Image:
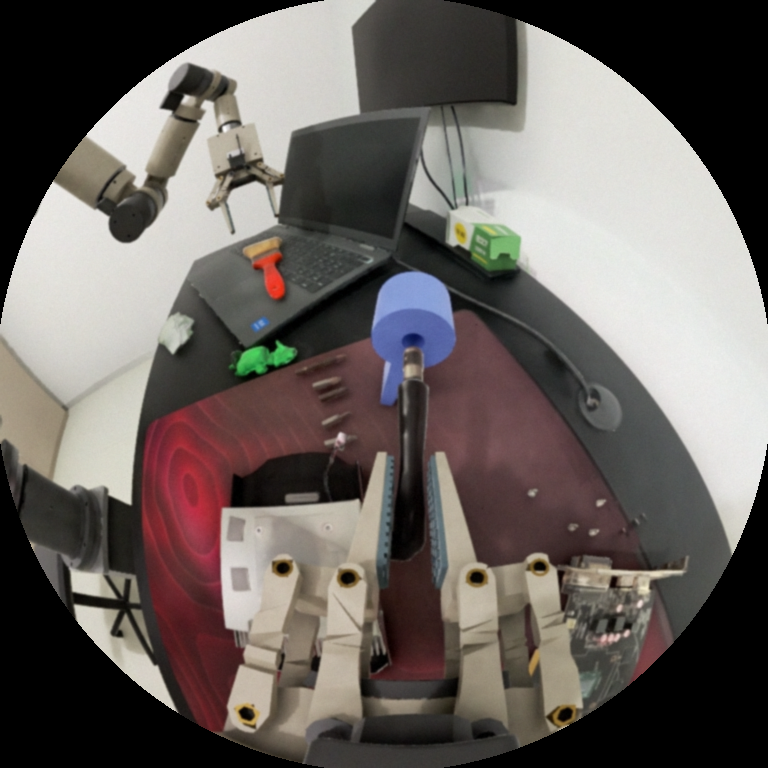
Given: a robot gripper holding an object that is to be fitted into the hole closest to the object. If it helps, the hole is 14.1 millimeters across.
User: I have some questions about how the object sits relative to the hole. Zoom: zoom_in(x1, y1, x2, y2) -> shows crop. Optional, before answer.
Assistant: zoom_in(340, 300, 480, 440)
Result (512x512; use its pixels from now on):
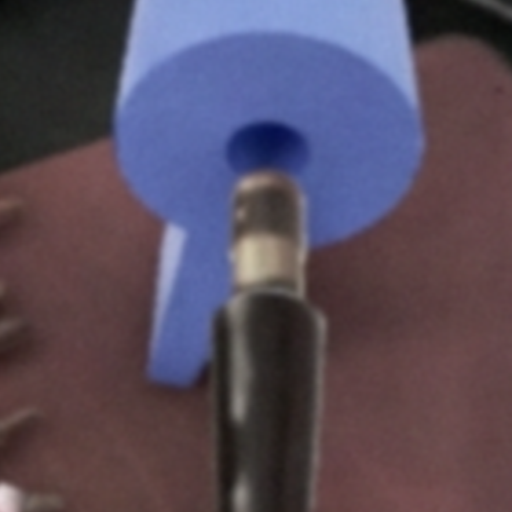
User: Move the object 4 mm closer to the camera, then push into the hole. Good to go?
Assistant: Not yet. That move goes the wrong way. Swing the object's back end 8° closer to the camera, pivoting on its leading end. Shift the object 4 mm farther from the camera. Then guide it straight in.
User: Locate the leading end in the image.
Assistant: x=267, y=187
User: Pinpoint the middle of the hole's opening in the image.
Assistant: x=267, y=153
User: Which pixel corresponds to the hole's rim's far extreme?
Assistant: x=267, y=182
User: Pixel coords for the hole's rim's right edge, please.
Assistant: x=310, y=154
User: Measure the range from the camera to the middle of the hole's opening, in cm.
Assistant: 16.3 cm
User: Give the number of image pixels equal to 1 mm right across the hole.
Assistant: 6.1
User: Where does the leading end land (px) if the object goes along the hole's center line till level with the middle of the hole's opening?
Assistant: x=268, y=135
